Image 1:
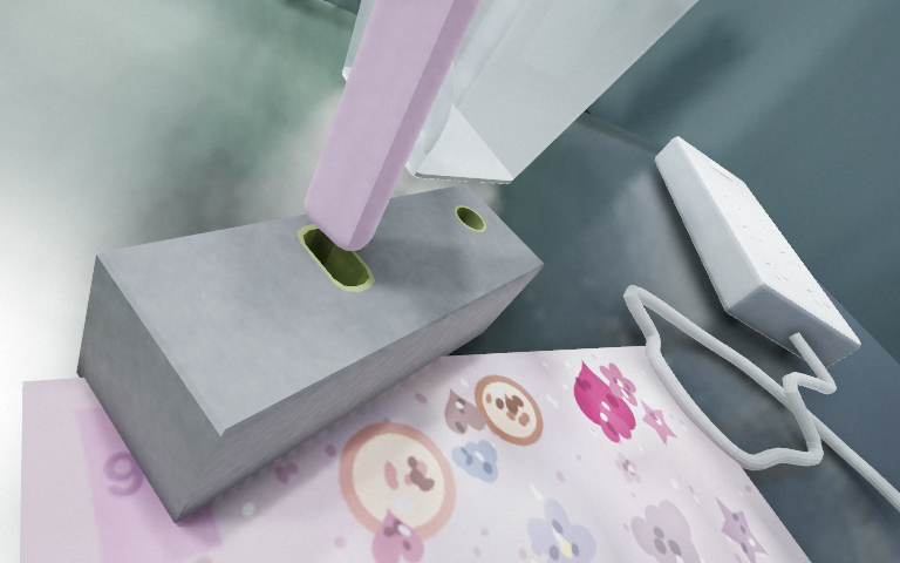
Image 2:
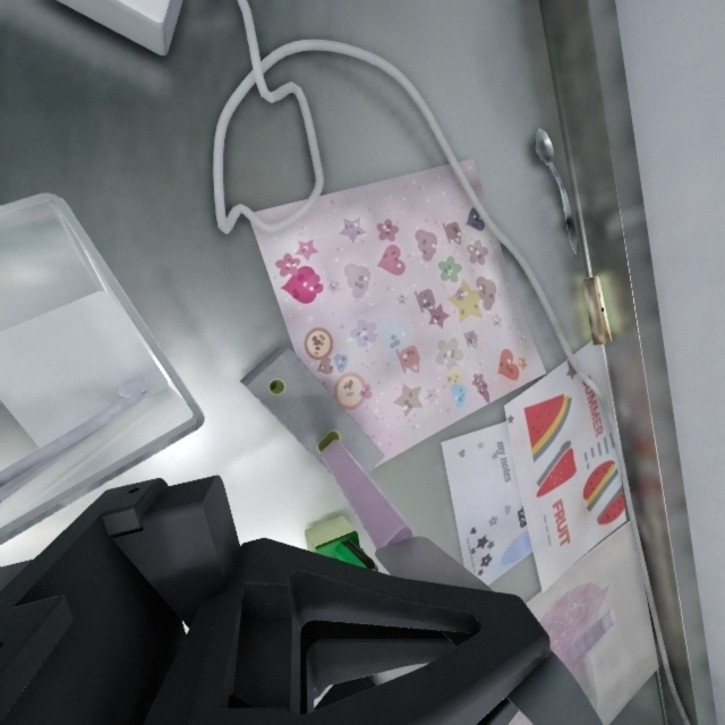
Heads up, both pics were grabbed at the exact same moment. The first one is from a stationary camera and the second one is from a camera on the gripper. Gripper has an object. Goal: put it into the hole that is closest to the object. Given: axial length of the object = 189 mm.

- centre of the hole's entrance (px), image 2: [328, 442]
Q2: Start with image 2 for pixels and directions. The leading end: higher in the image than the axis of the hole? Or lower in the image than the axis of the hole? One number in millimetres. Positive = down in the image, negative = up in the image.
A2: 2.7
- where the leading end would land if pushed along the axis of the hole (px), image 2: [327, 446]
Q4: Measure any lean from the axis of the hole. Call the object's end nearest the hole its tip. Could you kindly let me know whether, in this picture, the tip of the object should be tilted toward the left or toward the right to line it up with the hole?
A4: The tip should be tilted toward the left.
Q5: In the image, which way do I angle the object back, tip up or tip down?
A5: Tip down
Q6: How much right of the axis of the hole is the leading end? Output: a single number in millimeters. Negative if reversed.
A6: -0.8
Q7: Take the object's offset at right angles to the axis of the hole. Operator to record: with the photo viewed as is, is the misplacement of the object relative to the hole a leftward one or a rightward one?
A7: Leftward
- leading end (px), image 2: [330, 448]
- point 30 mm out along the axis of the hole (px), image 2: [346, 454]
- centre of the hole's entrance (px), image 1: [336, 256]
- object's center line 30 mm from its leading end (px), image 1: [389, 88]
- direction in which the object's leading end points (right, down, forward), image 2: [-0.31, -0.11, 0.94]
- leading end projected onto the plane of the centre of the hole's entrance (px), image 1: [323, 250]
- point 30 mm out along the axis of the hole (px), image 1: [404, 136]
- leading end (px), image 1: [333, 233]
